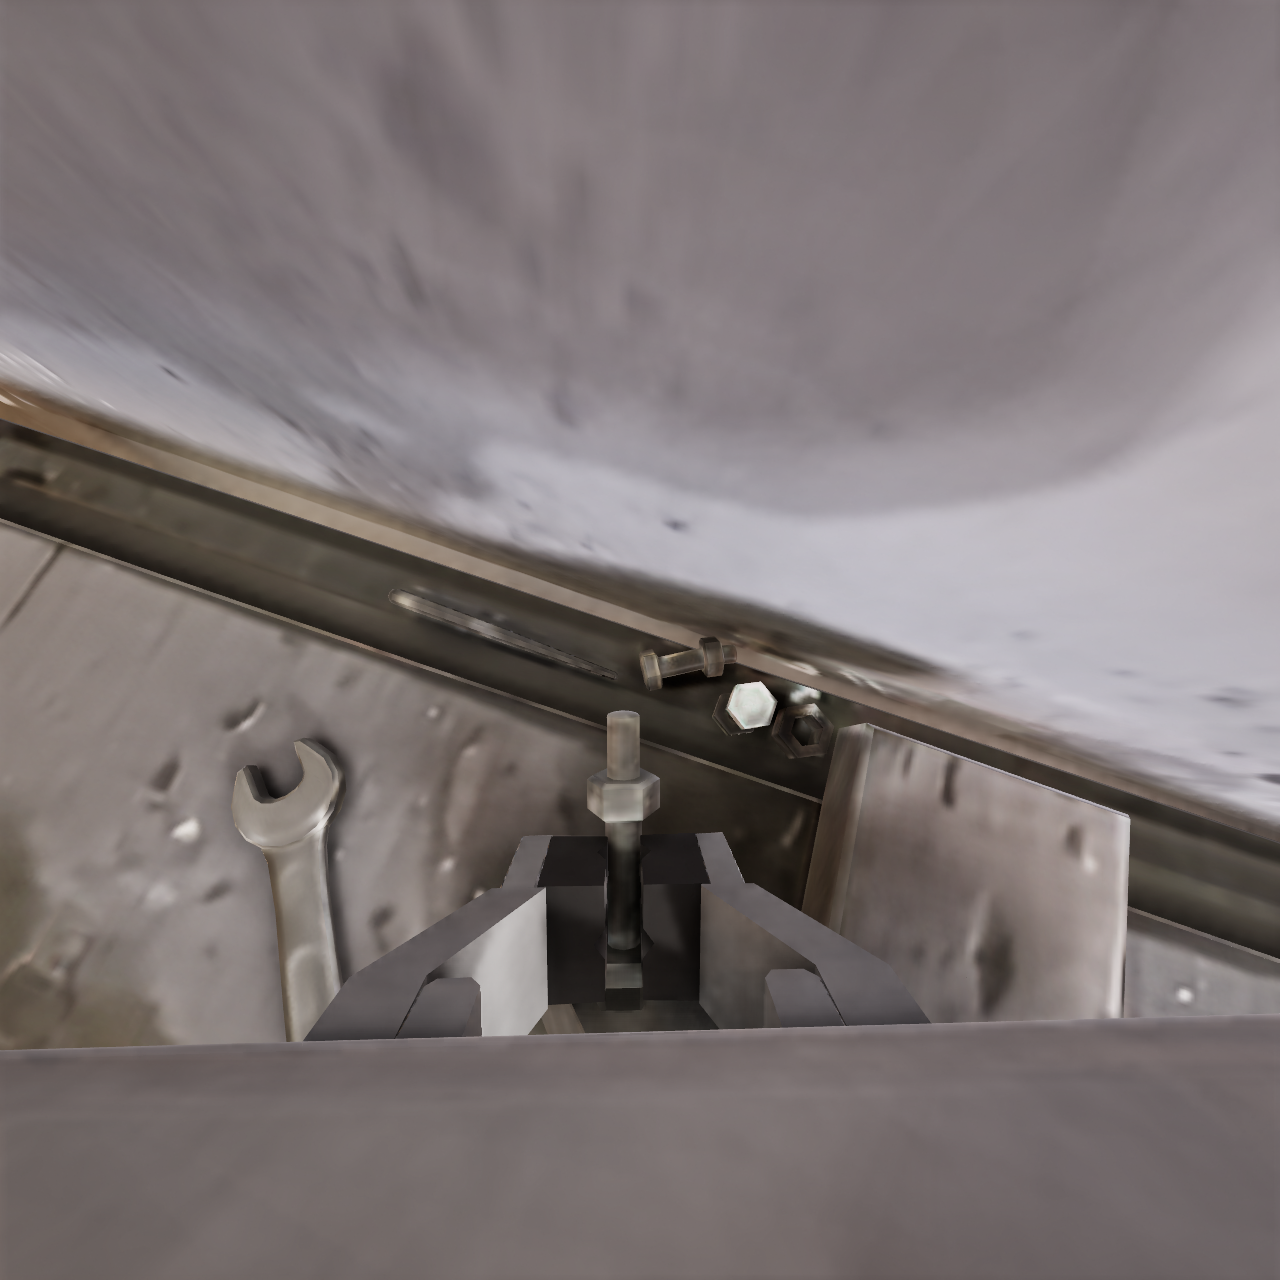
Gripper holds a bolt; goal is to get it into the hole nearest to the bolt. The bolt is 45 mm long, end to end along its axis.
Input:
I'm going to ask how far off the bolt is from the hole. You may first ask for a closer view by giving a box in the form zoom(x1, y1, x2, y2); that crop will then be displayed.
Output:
zoom(430, 690, 800, 1060)
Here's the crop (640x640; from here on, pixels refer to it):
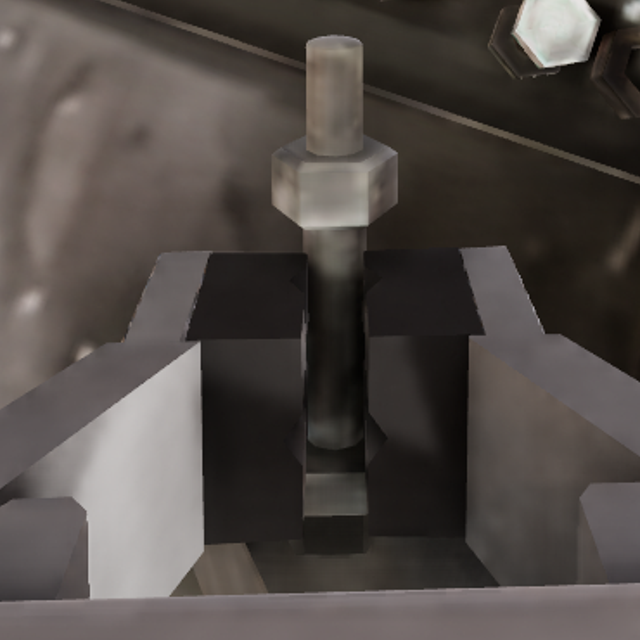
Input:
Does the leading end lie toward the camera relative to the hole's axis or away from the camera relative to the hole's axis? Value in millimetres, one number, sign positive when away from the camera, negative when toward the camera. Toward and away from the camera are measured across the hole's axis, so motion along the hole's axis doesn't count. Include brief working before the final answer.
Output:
Leading end at [335, 480], hole at [332, 499]
Gap along the axis ≈ 2.6 mm
Pushed straight in, it lands at [335, 501]
Its miss has a component of 2.2 px toward the camera
Scale that way ≈ 9.09 px/mm
Offset = 2.2 / 9.09 = 0.2 mm
=> -0.2
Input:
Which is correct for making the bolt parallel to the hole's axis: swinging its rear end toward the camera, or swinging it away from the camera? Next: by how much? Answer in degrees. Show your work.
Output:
If it were straight, the bolt would be seen about 42° from end-on
It's seen about 54° from end-on
Its rear end leans 54 - 42 = 12° away from the camera, so its leading end points toward the camera
=> toward, 12°
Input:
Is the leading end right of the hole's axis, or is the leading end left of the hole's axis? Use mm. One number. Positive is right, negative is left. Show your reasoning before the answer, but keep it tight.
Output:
Leading end at [335, 480], hole at [332, 499]
Gap along the axis ≈ 2.6 mm
Pushed straight in, it lands at [335, 501]
Its miss has a component of 3.0 px right
Scale that way ≈ 9.87 px/mm
Offset = 3.0 / 9.87 = 0.3 mm
=> +0.3
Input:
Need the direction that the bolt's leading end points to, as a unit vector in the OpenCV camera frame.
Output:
[0.00, 1.00, 0.03]
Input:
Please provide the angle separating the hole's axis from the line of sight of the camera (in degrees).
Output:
42°
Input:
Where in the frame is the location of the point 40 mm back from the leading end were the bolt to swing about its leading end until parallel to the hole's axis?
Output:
[334, 114]
